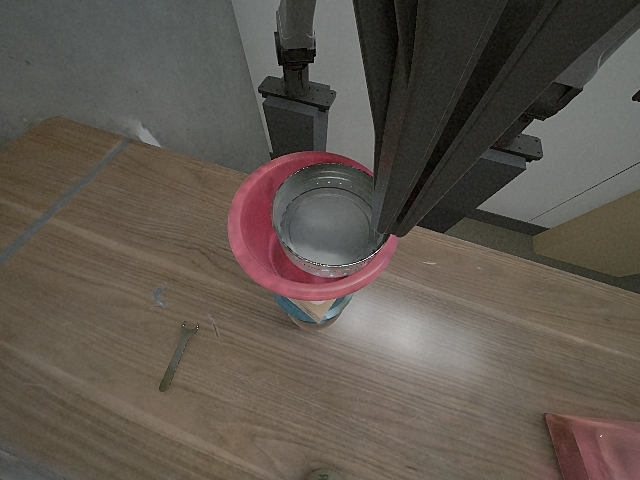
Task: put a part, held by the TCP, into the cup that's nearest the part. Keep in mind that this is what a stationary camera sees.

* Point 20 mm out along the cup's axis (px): (314, 176)
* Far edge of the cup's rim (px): (319, 157)
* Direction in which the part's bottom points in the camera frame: [-0.02, 0.42, 0.91]
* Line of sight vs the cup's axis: 33°
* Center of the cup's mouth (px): (314, 210)
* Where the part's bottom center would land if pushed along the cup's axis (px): (328, 234)
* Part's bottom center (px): (329, 229)

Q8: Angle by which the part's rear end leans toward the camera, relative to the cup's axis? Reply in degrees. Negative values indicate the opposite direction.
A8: 0
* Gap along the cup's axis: 4.0 mm
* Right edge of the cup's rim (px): (387, 215)
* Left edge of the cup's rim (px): (241, 205)
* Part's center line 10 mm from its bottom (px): (331, 215)
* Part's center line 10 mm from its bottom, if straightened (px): (331, 215)

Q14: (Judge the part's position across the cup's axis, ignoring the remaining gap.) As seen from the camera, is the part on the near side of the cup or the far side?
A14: near

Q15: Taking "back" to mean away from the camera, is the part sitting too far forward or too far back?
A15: too far forward
